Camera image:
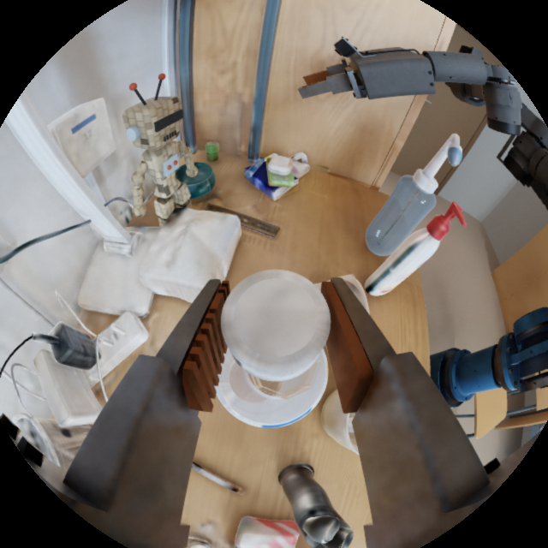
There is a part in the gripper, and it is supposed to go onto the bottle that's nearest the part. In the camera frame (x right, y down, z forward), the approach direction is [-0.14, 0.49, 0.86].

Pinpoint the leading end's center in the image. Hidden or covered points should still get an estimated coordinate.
(275, 333)

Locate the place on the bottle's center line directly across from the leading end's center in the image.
(288, 361)

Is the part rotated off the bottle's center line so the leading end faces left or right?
Right

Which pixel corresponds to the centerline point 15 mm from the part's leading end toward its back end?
(275, 317)

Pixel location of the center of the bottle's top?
(285, 362)

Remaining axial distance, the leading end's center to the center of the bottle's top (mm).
Can't tell exactly from nearly end-on: about 0 to 11 mm. A look from the side would settle it.

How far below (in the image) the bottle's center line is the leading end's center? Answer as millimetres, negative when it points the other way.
-8.9

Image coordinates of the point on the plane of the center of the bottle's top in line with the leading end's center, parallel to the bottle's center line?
(273, 336)

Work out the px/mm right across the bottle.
3.0

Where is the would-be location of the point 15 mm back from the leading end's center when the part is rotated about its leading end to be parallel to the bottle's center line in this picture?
(284, 319)

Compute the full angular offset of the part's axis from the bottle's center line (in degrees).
8 degrees
